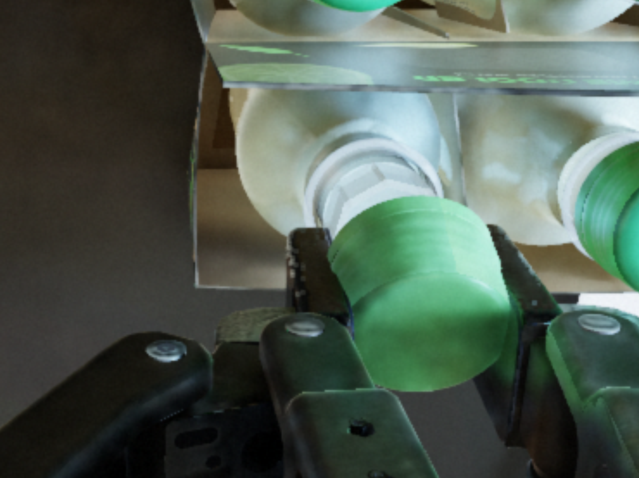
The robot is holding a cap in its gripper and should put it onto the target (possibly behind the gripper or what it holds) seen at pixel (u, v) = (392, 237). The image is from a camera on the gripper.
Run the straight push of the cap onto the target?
Not yet. Swing the cap's tail end 22° up in the image, pivoting on its leading end. Then guide it straight on.

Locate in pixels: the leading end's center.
[408, 260]

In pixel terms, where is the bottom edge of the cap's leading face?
[397, 318]

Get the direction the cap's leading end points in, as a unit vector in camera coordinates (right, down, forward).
[0.03, -0.66, 0.75]

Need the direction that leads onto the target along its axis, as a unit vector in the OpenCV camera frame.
[0.03, -0.32, 0.95]

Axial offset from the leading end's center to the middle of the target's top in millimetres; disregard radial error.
13.9 mm

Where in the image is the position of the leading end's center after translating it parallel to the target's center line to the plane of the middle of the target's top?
[392, 234]
